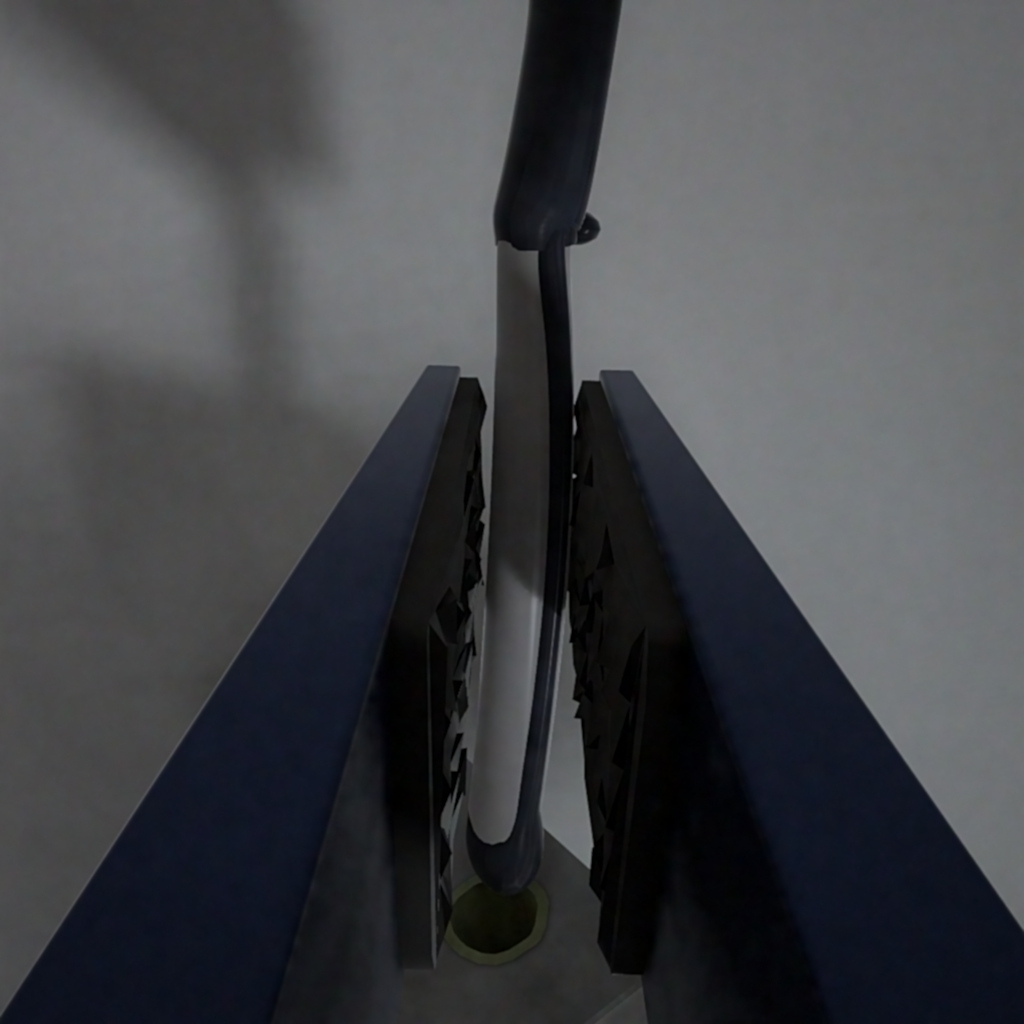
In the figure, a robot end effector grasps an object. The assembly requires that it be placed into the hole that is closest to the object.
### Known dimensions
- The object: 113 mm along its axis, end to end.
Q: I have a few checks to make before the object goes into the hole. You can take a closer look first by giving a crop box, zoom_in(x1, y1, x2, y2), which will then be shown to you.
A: zoom_in(280, 560, 730, 1010)
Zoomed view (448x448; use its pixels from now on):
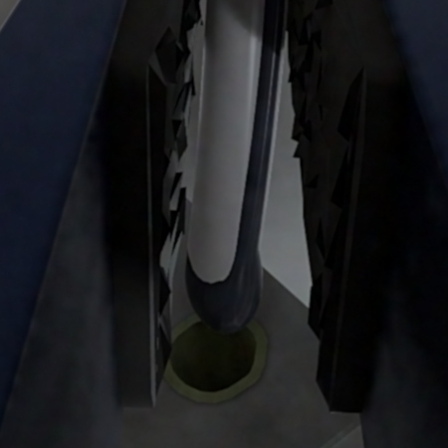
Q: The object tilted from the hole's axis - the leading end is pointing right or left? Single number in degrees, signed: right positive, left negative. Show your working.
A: Leading end at [221, 310]
30 mm back along its center line: [232, 127]
If it were straight, that would be at [181, 117]
The difference has a component of 46.7 px right
At about 8.32 px/mm, that's 46.7 / 8.32 = 5.6 mm
Its tail end leans asin(5.6 / 30) = 11° that way, so its leading end points left
Final answer: -11
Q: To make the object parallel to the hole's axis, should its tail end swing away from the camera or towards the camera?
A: Away
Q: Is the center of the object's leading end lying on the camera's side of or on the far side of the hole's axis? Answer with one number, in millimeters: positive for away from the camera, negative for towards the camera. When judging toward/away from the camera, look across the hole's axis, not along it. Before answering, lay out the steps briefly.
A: Leading end at [221, 310], hole at [212, 352]
Gap along the axis ≈ 7.2 mm
Pushed straight in, it lands at [230, 350]
Its miss has a component of 2.6 px towards the camera
Scale that way ≈ 5.74 px/mm
Offset = 2.6 / 5.74 = 0.5 mm
Final answer: -0.5
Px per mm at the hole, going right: 7.3
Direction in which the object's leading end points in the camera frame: [-0.05, 0.91, 0.41]
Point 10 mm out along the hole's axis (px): [200, 295]
